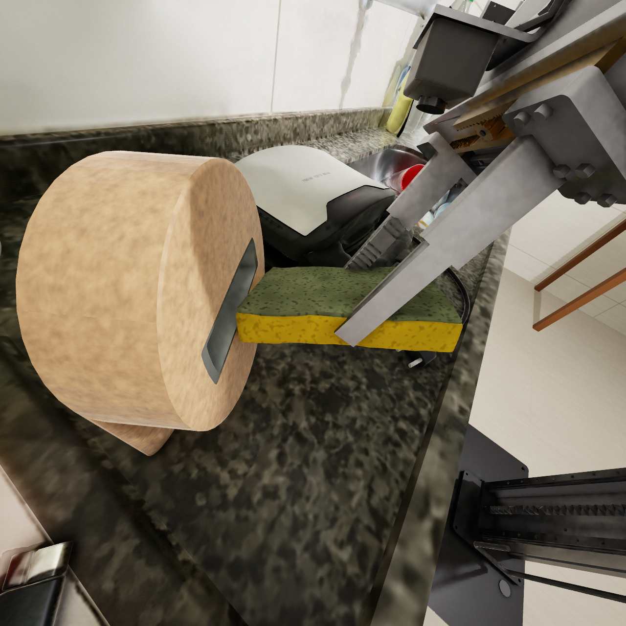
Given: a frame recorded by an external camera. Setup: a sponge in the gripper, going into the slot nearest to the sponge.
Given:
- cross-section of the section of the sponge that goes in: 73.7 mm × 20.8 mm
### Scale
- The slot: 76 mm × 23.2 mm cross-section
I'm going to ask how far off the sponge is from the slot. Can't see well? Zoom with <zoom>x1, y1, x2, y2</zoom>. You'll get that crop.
<zoom>140, 180, 470, 510</zoom>
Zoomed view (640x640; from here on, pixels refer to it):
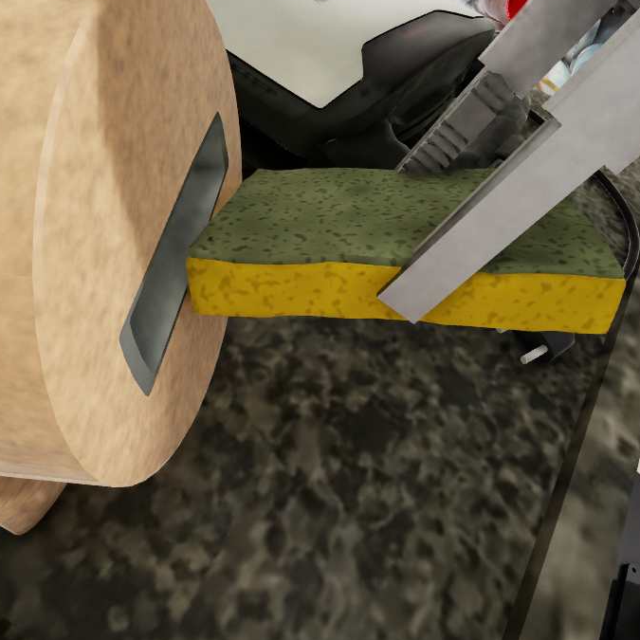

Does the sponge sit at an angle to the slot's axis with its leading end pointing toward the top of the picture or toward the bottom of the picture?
down

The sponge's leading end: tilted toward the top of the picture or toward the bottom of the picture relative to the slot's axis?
down

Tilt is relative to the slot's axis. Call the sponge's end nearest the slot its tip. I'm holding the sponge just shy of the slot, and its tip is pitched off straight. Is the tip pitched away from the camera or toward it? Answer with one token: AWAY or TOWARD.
AWAY

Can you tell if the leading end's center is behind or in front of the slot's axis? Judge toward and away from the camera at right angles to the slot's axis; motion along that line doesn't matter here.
behind

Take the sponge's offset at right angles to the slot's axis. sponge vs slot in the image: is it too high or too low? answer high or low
high

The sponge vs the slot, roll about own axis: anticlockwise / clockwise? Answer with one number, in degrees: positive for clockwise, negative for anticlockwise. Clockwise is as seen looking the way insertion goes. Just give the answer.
21

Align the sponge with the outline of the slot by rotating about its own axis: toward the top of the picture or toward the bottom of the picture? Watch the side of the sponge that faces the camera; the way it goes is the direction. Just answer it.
down
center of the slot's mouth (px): (188, 231)
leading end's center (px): (226, 226)
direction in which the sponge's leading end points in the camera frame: [-1.00, -0.04, 0.08]
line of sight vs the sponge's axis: 73 deg
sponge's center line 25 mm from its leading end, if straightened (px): (303, 233)
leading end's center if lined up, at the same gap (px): (202, 232)
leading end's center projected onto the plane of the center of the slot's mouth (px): (215, 225)
